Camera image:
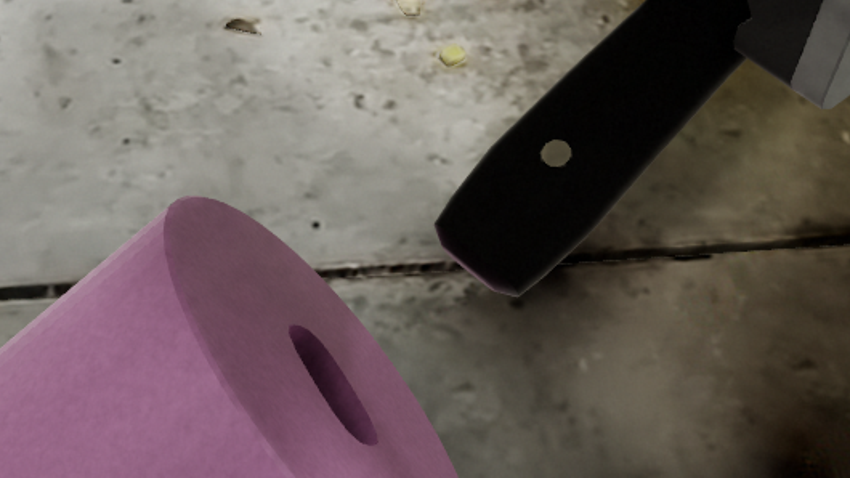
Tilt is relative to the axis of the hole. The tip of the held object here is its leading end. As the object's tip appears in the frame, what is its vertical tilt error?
Tip tilted down
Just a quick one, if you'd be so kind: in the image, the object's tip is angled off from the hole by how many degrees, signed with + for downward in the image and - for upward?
+7.8°
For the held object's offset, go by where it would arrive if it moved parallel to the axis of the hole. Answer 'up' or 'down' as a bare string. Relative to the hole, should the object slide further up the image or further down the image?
down
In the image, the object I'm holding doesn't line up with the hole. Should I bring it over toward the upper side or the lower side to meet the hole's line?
lower
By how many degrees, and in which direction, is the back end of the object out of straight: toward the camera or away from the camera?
15.6°, away from the camera
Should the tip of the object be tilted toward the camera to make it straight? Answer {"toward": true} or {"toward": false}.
{"toward": false}
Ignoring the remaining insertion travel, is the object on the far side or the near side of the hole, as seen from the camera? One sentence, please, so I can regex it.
It is on the far side.
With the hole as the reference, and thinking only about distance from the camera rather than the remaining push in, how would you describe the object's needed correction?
Closer to the camera
